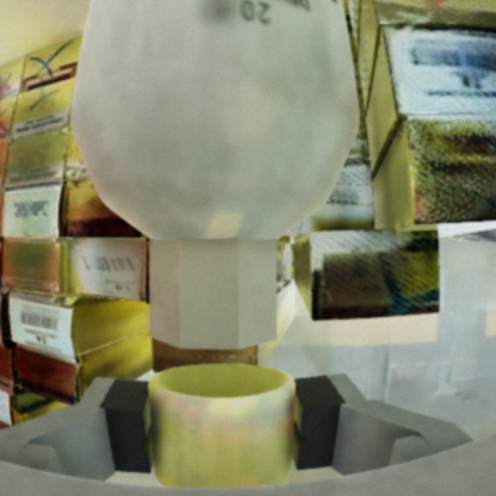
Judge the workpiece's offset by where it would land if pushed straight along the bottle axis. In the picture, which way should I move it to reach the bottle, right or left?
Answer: left

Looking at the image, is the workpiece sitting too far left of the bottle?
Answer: No

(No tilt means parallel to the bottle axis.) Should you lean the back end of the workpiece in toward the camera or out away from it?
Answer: away
